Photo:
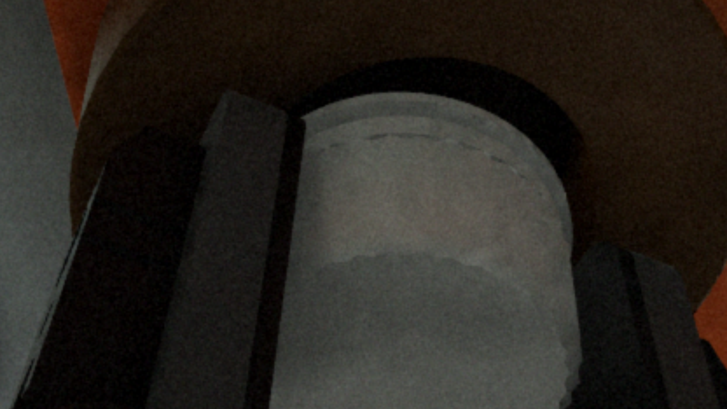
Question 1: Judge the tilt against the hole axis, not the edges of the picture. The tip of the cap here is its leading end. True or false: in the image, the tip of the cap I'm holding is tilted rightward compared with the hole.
True

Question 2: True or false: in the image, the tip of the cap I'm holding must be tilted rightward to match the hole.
False

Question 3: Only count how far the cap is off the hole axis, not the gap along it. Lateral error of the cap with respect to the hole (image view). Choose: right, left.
Left
